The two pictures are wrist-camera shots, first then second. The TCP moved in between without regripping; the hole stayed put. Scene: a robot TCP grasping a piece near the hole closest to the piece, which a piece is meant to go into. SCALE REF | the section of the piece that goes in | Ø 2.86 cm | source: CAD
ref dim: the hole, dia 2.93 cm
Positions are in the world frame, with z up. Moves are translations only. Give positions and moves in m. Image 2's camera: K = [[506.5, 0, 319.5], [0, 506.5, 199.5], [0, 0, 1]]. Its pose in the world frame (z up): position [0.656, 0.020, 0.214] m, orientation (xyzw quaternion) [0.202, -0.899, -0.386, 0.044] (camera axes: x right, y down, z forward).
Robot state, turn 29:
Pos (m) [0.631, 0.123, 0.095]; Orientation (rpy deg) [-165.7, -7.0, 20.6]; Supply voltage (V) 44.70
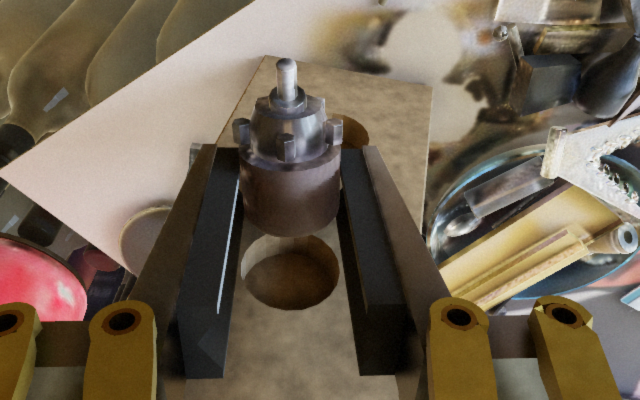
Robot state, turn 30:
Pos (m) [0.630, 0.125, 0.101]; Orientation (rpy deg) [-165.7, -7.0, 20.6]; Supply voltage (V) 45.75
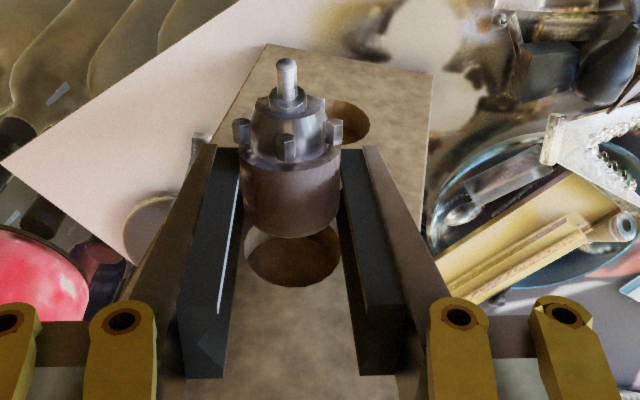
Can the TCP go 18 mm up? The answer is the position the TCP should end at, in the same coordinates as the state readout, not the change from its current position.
[0.630, 0.125, 0.119]
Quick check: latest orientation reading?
[-165.7, -7.0, 20.6]
